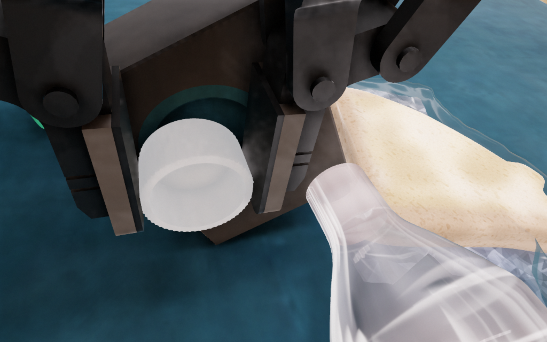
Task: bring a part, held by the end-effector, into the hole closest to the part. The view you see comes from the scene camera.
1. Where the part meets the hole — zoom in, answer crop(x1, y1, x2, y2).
crop(100, 40, 340, 280)
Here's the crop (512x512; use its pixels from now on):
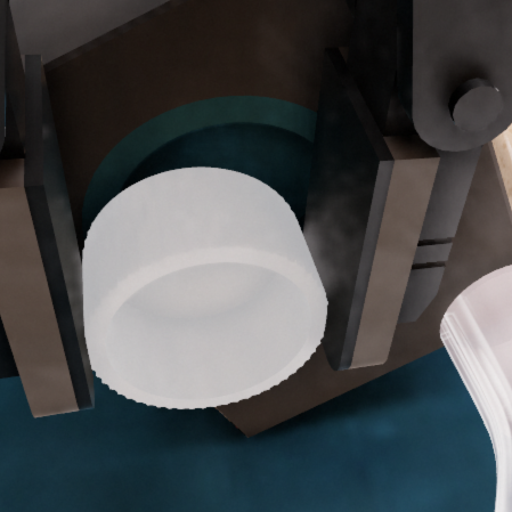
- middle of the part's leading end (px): (194, 246)
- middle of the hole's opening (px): (233, 219)
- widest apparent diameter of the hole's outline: 232 px
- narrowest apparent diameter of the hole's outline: 173 px
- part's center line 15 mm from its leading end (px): (209, 322)
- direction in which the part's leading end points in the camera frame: [-0.28, -0.70, 0.66]
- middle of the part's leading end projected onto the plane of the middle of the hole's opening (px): (192, 236)

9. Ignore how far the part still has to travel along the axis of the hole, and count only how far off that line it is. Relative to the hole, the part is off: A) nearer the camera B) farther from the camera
B

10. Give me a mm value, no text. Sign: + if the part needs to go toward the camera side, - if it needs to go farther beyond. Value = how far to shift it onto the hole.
1.6
